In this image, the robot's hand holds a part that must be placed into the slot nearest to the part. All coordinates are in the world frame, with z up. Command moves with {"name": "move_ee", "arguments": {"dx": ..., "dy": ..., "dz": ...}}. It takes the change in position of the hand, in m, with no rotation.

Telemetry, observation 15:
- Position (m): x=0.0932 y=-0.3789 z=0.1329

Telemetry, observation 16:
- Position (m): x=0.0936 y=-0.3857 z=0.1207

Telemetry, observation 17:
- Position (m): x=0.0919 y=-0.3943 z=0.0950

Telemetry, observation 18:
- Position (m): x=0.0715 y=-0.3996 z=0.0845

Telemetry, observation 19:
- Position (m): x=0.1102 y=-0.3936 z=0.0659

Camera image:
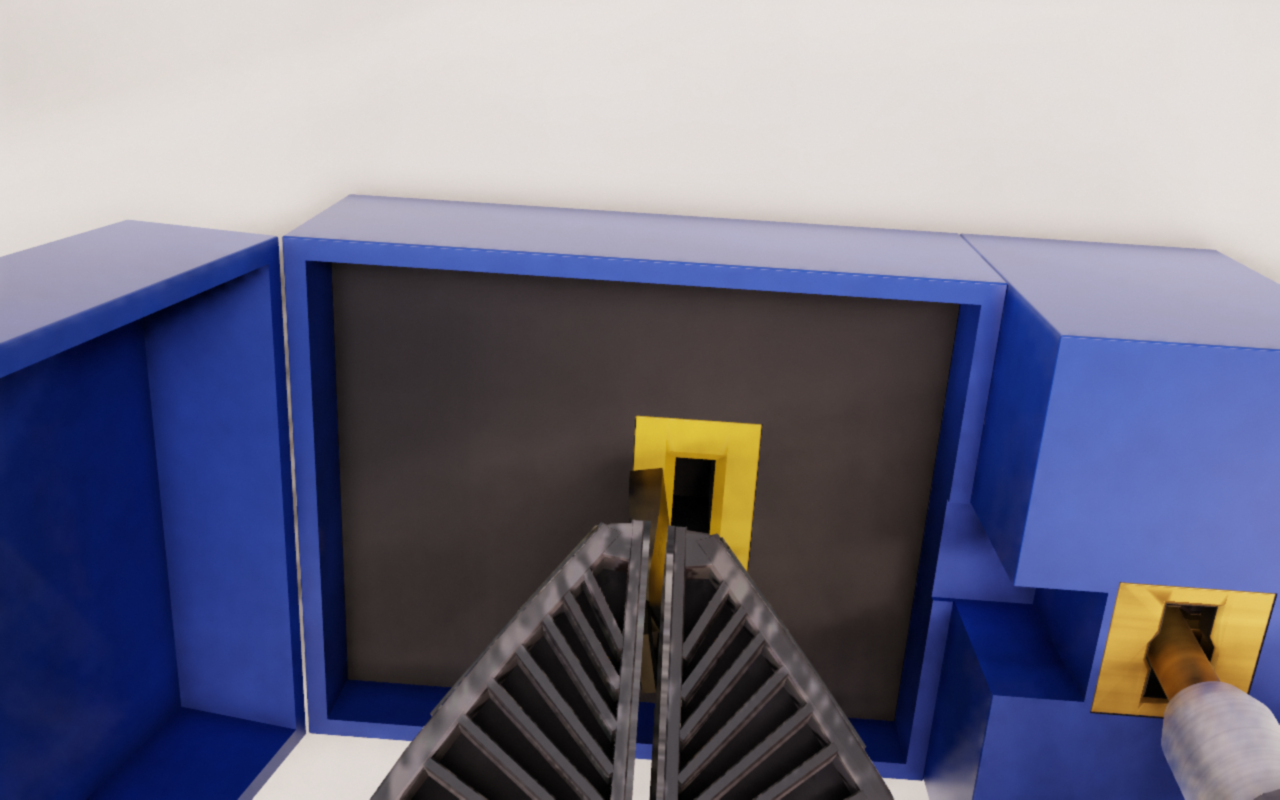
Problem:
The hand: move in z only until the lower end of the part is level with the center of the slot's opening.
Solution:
{"name": "move_ee", "arguments": {"dx": 0.0000, "dy": 0.0000, "dz": -0.0127}}
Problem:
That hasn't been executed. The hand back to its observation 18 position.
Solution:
{"name": "move_ee", "arguments": {"dx": -0.0387, "dy": -0.0060, "dz": 0.0186}}
